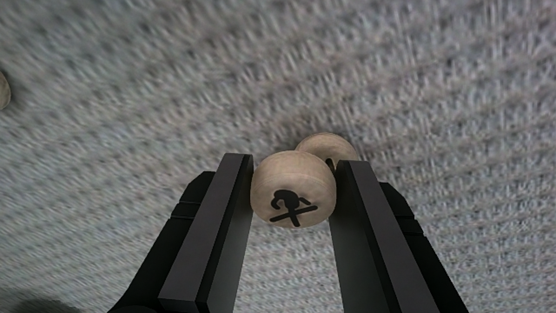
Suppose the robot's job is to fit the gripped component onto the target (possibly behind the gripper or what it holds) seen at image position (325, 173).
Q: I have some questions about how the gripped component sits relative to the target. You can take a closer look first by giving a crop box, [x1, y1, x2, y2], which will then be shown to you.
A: [160, 50, 370, 260]
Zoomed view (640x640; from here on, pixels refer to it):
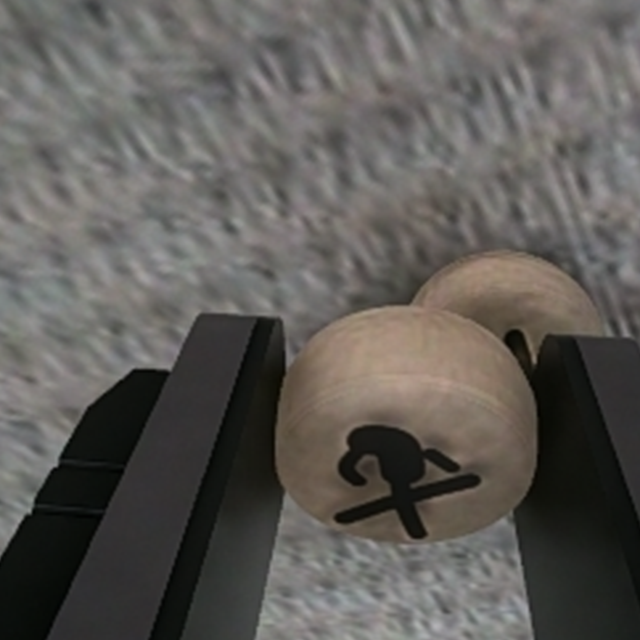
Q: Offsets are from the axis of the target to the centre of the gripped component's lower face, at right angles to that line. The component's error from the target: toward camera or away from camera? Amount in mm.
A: Toward camera, 7.4 mm.
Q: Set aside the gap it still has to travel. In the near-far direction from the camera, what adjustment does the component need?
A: Move it farther from the camera.
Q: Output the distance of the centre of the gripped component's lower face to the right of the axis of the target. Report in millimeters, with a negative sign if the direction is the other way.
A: -10.8
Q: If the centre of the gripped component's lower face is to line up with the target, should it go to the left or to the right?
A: Right
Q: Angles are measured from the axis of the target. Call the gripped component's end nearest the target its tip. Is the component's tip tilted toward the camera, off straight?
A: Yes.
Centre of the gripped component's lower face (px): (404, 390)
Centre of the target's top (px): (503, 377)
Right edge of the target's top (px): (607, 368)
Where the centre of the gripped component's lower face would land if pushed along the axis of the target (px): (405, 332)
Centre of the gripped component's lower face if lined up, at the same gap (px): (515, 438)
